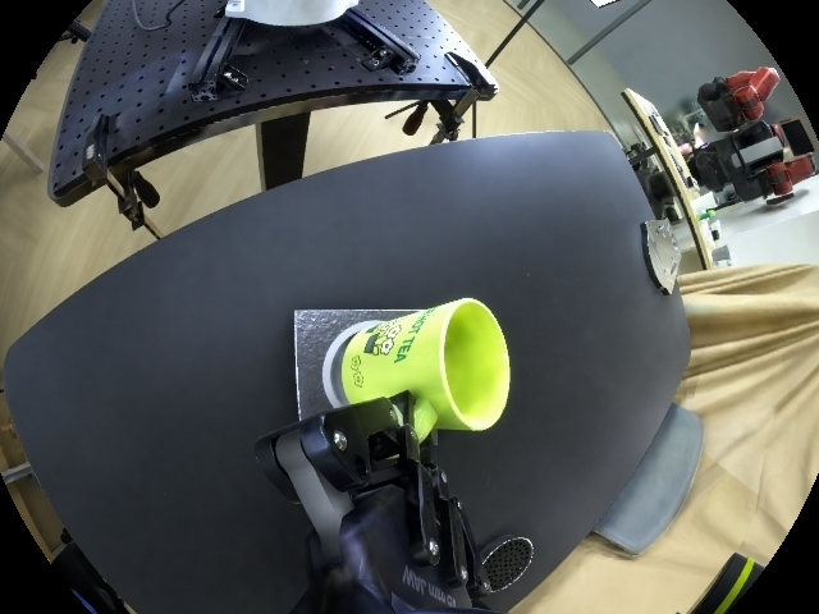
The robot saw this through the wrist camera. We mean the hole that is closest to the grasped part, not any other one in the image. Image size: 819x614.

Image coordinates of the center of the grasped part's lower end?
(382, 374)

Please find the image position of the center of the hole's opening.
(377, 374)

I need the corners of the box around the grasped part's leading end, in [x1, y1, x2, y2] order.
[340, 326, 415, 424]

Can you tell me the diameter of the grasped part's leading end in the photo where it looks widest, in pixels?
98

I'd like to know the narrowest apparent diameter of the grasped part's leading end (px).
74

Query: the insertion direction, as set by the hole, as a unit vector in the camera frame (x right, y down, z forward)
[-0.37, 0.14, 0.92]

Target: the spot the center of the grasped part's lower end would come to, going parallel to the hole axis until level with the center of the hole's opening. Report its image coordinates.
(376, 373)

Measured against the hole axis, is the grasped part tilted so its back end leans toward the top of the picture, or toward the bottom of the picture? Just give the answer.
Up

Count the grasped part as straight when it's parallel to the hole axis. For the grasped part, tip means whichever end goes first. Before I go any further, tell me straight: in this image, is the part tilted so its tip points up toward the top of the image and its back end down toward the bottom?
No

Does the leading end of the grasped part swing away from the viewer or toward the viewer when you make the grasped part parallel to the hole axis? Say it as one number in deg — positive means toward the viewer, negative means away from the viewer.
-23

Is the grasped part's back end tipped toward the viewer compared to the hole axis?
No
